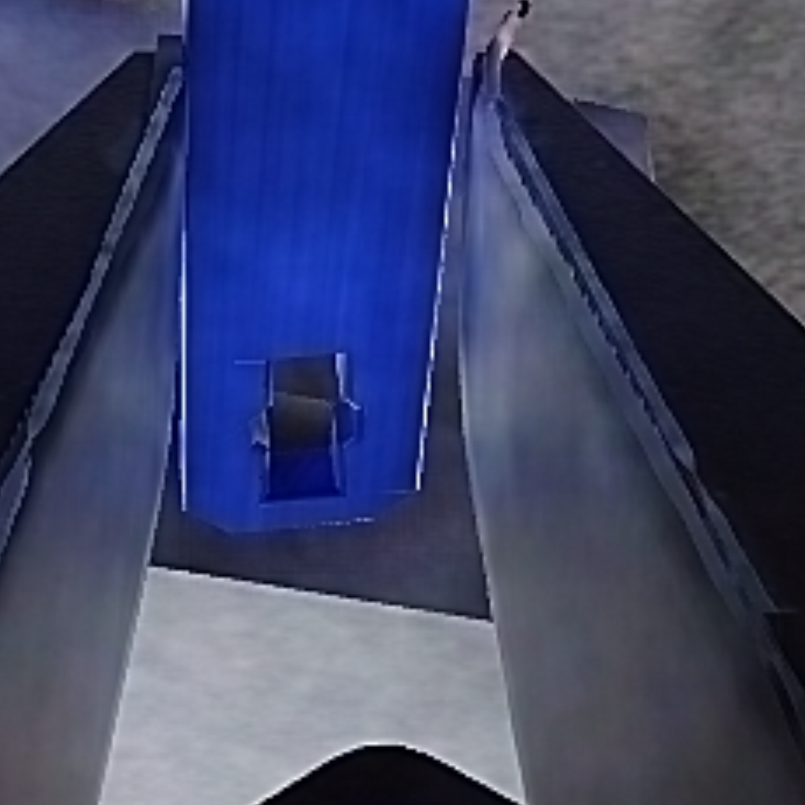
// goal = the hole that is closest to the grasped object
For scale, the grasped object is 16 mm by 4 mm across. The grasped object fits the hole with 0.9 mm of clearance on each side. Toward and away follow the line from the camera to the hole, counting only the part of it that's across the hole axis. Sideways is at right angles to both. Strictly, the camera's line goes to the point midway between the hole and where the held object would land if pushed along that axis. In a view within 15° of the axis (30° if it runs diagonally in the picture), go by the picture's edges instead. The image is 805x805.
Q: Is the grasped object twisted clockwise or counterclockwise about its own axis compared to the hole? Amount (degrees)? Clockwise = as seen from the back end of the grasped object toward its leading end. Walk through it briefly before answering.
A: Across its leading end, its midline runs from (203, 512) to (390, 494)
Matched to the hole, that would run from (203, 501) to (391, 504)
So it's rolled about 7° counterclockwise
Answer: 7 degrees counterclockwise
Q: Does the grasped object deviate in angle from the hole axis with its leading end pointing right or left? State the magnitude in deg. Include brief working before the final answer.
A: Leading end at (298, 503)
30 mm back along its center line: (313, 215)
If it were straight, that would be at (435, 234)
The difference has a component of 117.7 px left
At about 16.32 px/mm, that's 117.7 / 16.32 = 7.2 mm
Its back end leans asin(7.2 / 30) = 14° that way, so its leading end points right
Answer: 14 degrees right
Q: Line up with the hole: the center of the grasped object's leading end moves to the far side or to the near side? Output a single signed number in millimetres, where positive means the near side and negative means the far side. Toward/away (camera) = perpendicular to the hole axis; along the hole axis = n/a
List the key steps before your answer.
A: Leading end at (298, 503), hole at (282, 426)
Gap along the axis ≈ 6.3 mm
Pushed straight in, it lands at (272, 552)
Its miss has a component of 115.1 px to the near side
Scale that way ≈ 11.9 px/mm
Offset = 115.1 / 11.9 = 9.7 mm
Answer: -9.7
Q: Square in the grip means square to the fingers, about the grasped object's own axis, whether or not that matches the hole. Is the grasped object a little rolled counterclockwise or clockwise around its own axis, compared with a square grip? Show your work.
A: Across its leading end, its midline runs from (203, 512) to (390, 494)
Square in the fingers, that would run from (203, 501) to (391, 504)
So it's rolled about 7° counterclockwise
Answer: counterclockwise
